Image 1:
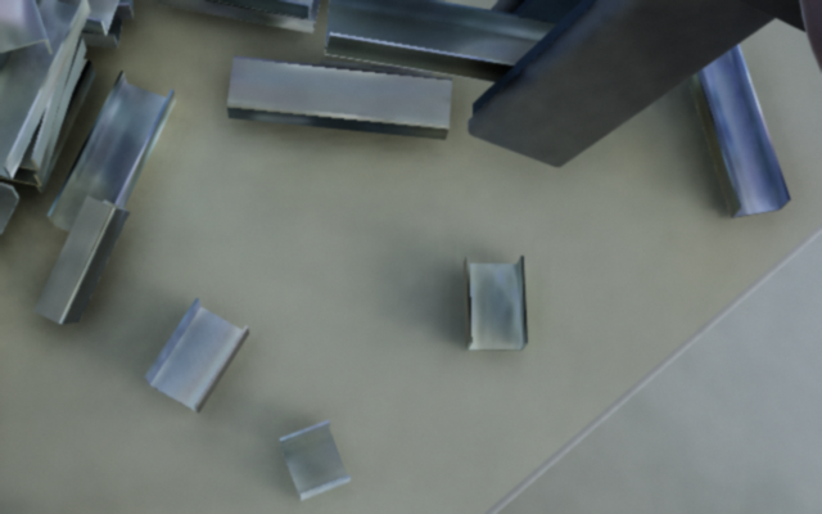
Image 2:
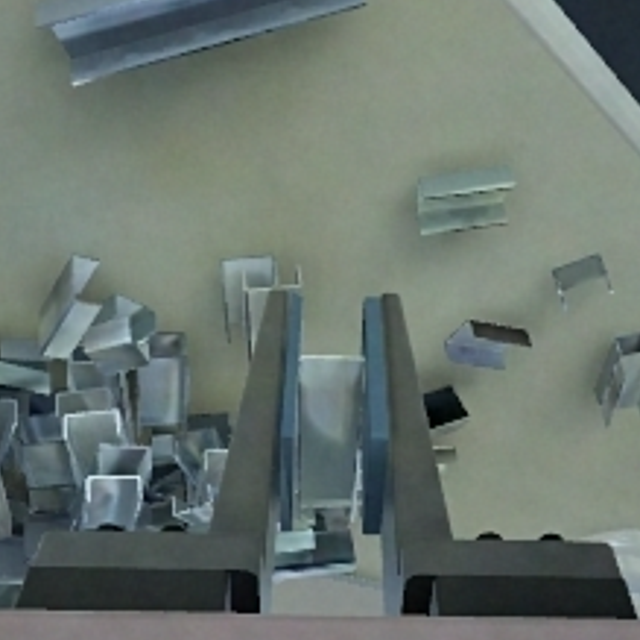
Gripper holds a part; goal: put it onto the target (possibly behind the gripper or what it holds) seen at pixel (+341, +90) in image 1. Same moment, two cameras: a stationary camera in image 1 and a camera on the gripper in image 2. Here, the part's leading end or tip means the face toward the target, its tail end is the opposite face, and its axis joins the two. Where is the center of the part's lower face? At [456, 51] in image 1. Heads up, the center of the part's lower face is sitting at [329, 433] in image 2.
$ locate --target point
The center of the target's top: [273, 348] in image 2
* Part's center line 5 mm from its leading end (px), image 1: [463, 35]
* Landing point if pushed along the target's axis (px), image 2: [305, 293]
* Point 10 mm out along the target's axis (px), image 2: [279, 385]
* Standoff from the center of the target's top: 34.4 mm
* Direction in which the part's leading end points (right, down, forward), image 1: [-0.22, 0.48, 0.85]
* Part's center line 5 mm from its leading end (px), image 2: [328, 454]
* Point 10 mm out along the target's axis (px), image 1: [342, 69]
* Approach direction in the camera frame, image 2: [-0.18, -0.86, 0.48]
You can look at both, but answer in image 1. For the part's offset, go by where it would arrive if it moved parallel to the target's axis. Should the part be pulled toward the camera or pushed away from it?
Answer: pushed
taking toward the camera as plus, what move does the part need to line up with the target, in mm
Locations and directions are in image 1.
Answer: -5.4 mm
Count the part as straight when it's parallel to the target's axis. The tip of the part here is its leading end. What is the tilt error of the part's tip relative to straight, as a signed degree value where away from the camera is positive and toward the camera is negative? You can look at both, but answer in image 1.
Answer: -11°
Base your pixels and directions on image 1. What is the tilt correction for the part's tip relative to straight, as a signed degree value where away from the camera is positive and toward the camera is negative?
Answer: +11°
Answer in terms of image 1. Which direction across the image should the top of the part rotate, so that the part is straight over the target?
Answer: Left
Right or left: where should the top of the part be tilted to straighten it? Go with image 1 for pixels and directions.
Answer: left
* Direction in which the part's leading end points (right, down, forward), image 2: [-0.01, -0.80, 0.60]
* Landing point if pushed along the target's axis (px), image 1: [436, 129]
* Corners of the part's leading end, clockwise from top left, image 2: [298, 354], [367, 357], [354, 497], [297, 495]
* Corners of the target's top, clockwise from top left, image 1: [232, 53], [453, 76], [449, 128], [226, 105]
